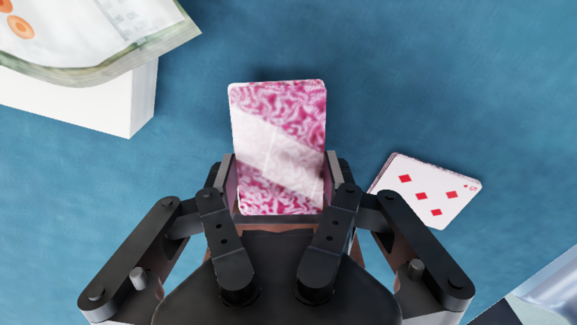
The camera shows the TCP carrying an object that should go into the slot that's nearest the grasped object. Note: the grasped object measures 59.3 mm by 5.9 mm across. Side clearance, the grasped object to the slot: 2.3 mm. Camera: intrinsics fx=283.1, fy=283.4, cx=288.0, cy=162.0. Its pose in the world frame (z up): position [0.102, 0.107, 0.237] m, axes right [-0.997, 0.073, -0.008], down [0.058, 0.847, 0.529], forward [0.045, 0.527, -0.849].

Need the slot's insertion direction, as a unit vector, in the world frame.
[0.06, 1.00, 0.00]
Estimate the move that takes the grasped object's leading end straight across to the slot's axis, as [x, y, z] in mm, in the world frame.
[2.3, -0.1, 3.7]
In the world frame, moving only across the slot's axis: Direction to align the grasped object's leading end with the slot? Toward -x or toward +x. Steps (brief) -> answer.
Move to the right ≈ -2.5 mm, along [-1.00, 0.06, -0.06]
Move further from the camera ≈ -3.6 mm, along [0.06, 0.00, -1.00]
x: -2.5 × -1.0 + -3.6 × 0.06 = 2.3 mm
Answer: +x
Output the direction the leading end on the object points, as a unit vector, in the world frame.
[0.04, 0.98, 0.18]
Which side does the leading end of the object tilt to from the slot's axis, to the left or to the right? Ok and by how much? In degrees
0°
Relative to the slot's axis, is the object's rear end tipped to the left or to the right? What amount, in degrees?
0°
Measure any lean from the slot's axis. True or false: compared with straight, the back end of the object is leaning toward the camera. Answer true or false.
false
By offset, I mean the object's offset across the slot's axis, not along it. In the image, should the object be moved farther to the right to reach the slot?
No
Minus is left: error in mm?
2.5 mm
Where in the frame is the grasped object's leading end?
[281, 212]
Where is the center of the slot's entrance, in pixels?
[278, 218]
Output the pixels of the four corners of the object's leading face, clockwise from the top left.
[243, 211], [320, 209], [321, 213], [242, 216]
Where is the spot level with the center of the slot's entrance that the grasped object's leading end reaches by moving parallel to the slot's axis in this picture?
[281, 214]
